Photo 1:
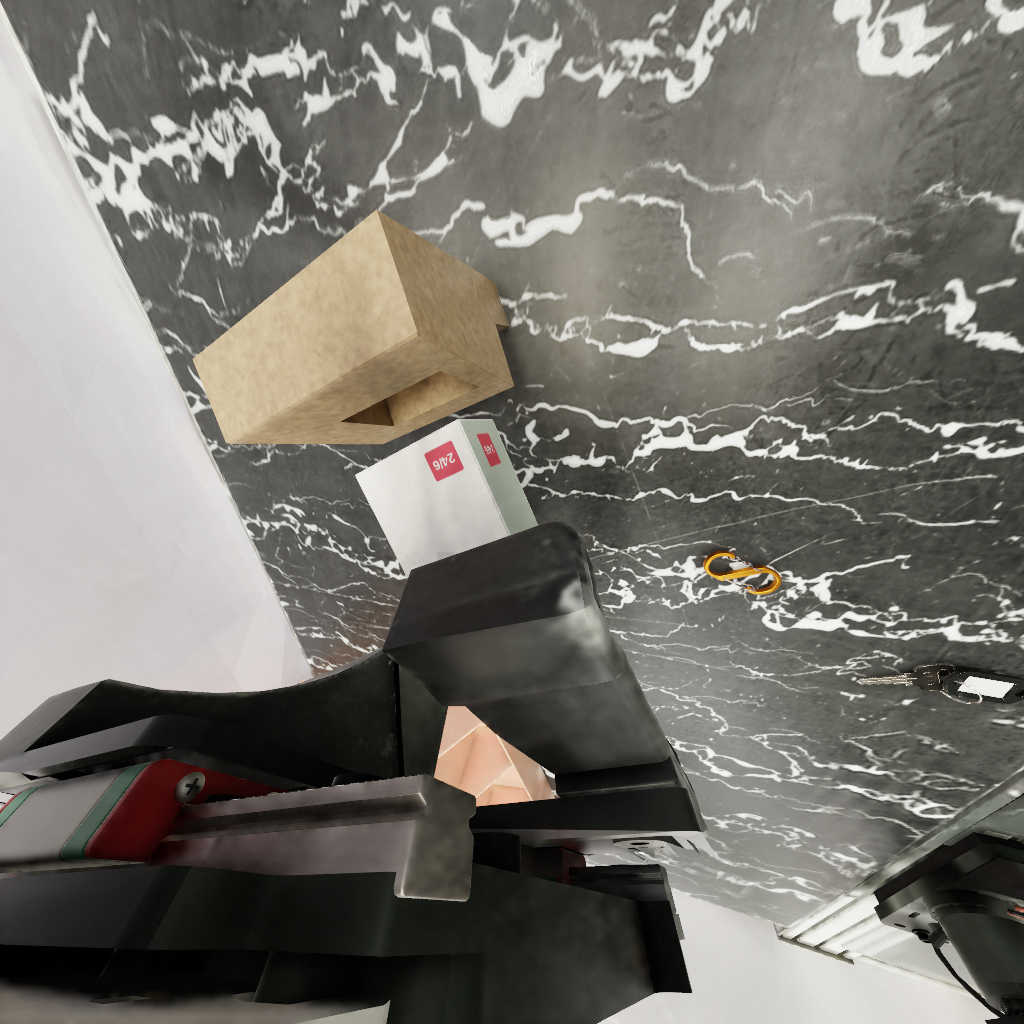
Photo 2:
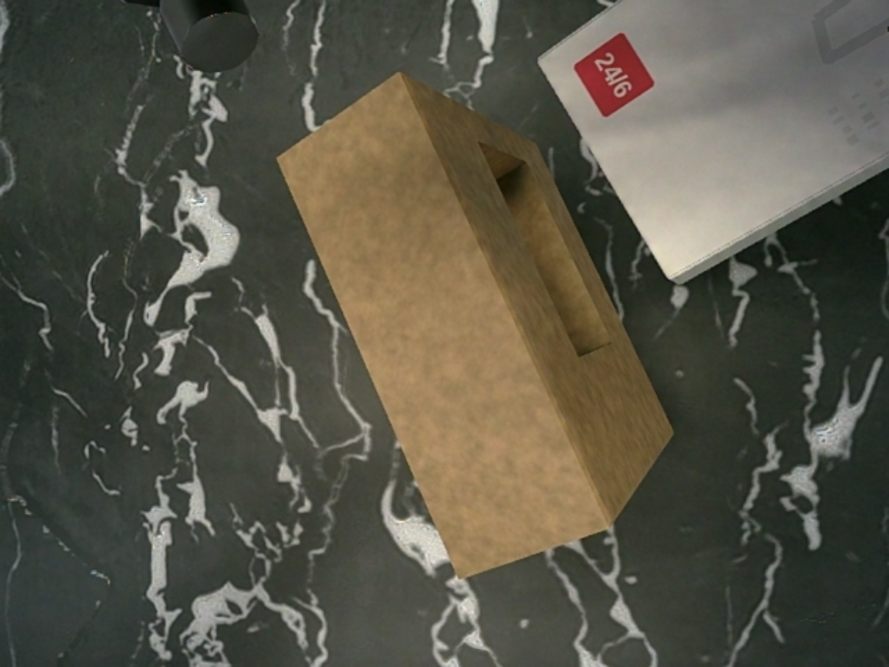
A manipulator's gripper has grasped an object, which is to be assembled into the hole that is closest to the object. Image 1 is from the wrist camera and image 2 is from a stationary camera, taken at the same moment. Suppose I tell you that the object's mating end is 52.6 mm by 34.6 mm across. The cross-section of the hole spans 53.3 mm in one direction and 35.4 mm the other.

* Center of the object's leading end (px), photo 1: (426, 445)
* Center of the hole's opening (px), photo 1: (413, 403)
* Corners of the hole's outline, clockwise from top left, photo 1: (339, 421), (440, 370), (480, 387), (394, 426)
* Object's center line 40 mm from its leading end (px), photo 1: (466, 529)
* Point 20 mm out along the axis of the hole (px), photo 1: (427, 446)
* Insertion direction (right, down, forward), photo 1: [-0.30, -0.95, -0.10]
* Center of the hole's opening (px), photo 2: (549, 249)
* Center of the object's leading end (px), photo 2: (612, 180)
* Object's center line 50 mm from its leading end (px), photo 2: (835, 38)
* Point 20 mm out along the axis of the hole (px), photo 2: (625, 209)
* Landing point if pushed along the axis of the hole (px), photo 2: (528, 226)
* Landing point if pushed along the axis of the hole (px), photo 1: (409, 396)
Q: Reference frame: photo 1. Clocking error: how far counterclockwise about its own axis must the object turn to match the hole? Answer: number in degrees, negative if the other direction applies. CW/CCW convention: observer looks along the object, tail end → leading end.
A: 0
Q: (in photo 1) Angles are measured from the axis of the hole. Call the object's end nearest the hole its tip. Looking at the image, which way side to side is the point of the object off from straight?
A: Left
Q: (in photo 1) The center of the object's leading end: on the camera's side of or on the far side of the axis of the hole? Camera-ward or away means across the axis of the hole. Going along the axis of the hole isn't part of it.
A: Camera's side
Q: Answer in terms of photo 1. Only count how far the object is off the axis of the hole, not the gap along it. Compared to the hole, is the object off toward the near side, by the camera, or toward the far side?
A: Toward the near side, 10.8 mm.
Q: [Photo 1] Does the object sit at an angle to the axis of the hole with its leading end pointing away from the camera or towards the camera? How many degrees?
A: Towards, 1 deg
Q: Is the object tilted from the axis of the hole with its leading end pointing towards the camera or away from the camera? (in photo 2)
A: Towards
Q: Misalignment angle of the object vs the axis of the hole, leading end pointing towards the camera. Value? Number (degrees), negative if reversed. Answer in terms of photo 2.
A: 5
